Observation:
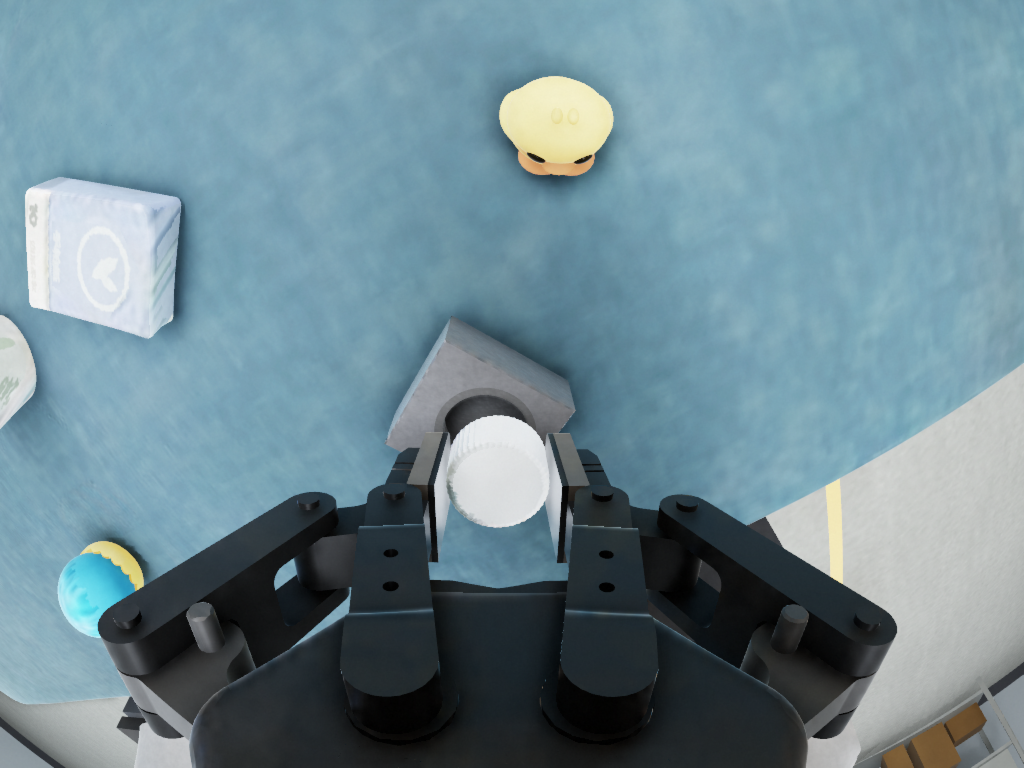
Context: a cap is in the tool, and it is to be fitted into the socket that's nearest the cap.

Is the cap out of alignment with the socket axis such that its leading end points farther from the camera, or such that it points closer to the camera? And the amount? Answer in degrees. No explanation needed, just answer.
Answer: Farther, 7 degrees

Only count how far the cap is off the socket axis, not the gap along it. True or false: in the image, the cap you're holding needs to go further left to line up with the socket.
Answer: True

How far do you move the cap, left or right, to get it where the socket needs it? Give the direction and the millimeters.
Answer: 4.5 mm left

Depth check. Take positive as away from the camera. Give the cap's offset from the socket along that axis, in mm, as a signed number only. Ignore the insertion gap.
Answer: -6.5

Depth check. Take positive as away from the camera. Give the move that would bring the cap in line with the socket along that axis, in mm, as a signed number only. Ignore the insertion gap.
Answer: +6.5

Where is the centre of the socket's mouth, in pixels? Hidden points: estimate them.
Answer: (485, 433)

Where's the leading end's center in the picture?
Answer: (497, 459)

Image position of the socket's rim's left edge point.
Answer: (442, 431)

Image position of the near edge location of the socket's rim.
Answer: (486, 394)

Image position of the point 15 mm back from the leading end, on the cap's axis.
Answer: (497, 484)

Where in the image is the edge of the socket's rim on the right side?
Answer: (528, 434)

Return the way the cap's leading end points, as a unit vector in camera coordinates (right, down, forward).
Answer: [-0.02, -0.33, 0.94]

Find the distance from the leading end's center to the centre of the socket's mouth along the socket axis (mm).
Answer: 25.5 mm
